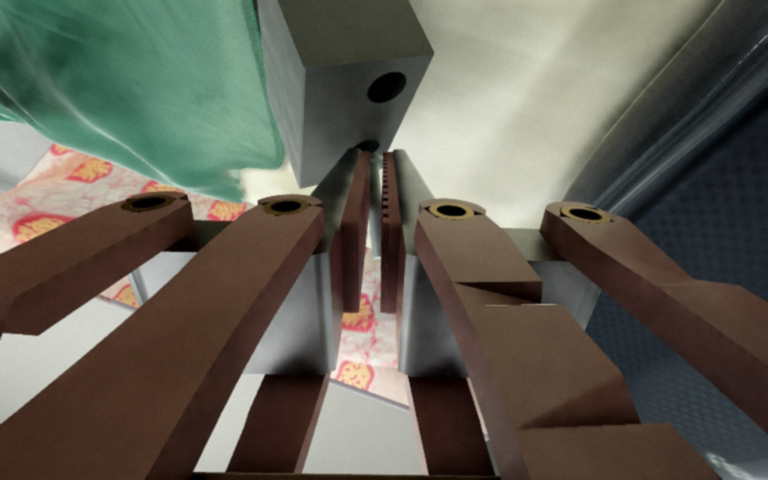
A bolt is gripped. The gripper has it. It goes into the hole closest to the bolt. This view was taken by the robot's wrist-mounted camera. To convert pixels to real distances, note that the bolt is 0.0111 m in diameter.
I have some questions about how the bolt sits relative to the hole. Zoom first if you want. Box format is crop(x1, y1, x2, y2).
crop(300, 80, 490, 270)
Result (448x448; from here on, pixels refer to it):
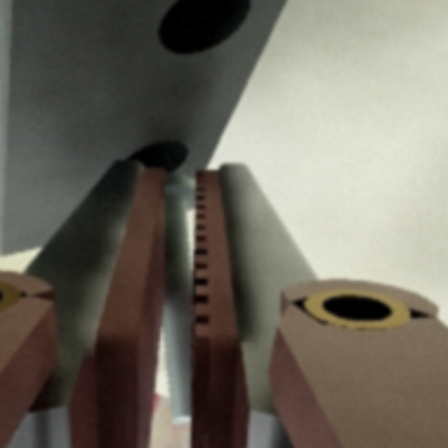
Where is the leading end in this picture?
(163, 181)
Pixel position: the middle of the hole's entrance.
(153, 163)
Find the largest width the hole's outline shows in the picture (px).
75 px
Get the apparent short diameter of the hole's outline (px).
35 px
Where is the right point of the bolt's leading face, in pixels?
(196, 175)
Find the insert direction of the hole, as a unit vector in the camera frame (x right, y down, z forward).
[-0.36, -0.91, 0.20]
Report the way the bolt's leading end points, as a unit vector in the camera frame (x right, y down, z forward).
[-0.12, -0.97, 0.20]
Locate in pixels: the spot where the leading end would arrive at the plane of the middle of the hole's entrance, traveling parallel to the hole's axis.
(153, 155)
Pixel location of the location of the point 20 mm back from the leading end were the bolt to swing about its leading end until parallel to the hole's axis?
(211, 297)
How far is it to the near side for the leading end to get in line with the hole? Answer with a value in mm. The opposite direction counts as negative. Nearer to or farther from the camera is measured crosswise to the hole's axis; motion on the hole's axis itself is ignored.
-2.3
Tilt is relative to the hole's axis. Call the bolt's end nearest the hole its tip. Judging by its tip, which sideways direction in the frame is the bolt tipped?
Right
